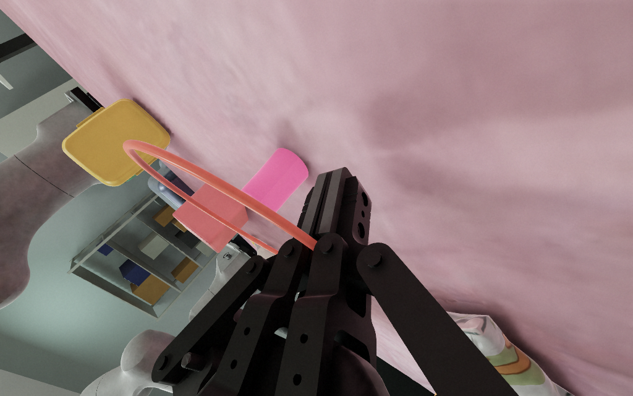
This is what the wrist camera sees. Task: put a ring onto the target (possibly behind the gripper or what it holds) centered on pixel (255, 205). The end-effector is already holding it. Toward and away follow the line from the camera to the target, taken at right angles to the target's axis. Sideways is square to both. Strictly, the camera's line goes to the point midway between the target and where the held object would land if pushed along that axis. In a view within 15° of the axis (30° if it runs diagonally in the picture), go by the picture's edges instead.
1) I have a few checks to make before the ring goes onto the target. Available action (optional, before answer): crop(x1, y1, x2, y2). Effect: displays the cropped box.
crop(70, 30, 380, 340)
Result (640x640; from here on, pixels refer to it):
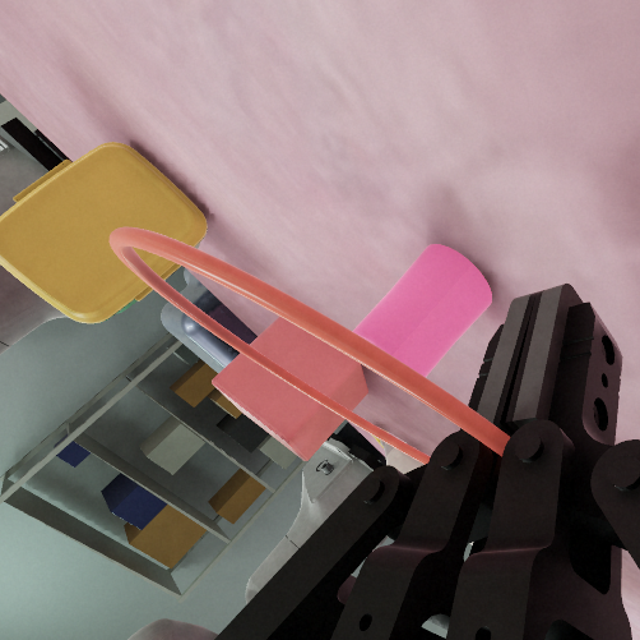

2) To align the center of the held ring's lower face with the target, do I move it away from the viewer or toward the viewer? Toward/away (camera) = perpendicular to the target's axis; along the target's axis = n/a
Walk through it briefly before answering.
Leading end at (367, 397), target at (381, 363)
Gap along the axis ≈ 14.4 mm
Pushed straight on, it lands at (398, 361)
Its miss has a component of 12.3 px toward the viewer
Scale that way ≈ 0.83 px/mm
Offset = 12.3 / 0.83 = 14.8 mm
Answer: Away

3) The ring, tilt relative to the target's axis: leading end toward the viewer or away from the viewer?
Toward

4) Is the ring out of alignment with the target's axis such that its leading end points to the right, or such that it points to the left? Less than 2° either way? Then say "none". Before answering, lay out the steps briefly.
Leading end at (367, 397)
10 mm back along its center line: (347, 427)
If it were straight, that would be at (343, 424)
The difference has a component of 5.1 px to the right
At about 3.53 px/mm, that's 5.1 / 3.53 = 1.4 mm
Its tail end leans asin(1.4 / 10) = 8° that way, so its leading end points to the left
Answer: Left

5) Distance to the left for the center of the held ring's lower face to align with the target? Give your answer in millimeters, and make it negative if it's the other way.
3.6

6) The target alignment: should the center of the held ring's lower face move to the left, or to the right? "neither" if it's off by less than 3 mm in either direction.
Left

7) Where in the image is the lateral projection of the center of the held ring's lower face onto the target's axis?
(351, 396)

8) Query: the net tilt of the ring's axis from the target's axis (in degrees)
9
